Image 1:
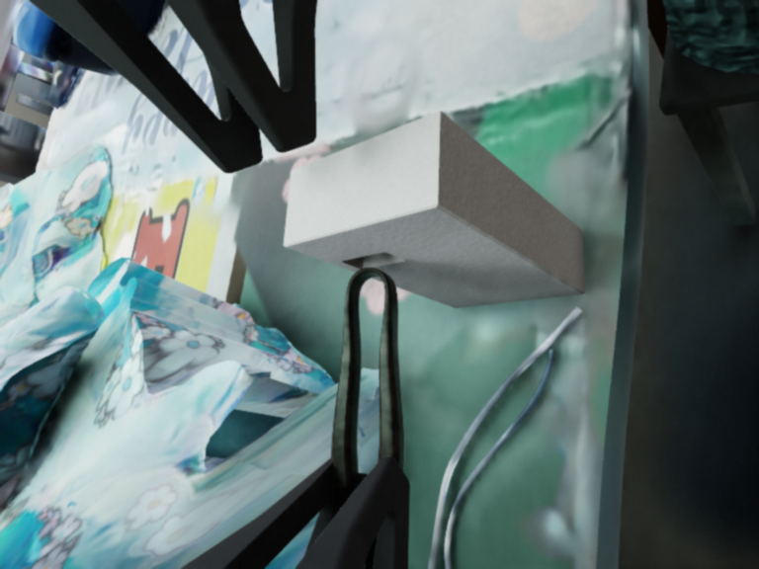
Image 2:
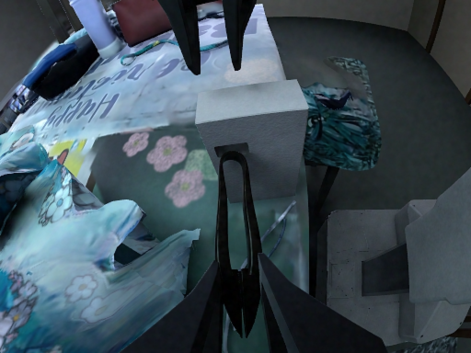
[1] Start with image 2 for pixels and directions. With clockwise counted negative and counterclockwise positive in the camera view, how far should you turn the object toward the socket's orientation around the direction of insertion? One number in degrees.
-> +17.8°
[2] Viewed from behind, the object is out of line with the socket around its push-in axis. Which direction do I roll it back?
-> Counterclockwise
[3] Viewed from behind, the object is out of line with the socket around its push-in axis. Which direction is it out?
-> Clockwise
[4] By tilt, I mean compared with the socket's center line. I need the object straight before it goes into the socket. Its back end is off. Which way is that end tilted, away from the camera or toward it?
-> Away from the camera.
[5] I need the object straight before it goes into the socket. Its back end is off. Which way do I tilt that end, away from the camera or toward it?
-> Toward the camera.
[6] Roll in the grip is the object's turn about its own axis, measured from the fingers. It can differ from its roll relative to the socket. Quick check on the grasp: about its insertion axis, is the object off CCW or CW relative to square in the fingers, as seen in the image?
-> CW
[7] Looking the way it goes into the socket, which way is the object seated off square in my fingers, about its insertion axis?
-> Clockwise
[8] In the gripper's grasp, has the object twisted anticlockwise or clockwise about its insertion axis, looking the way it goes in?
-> Clockwise
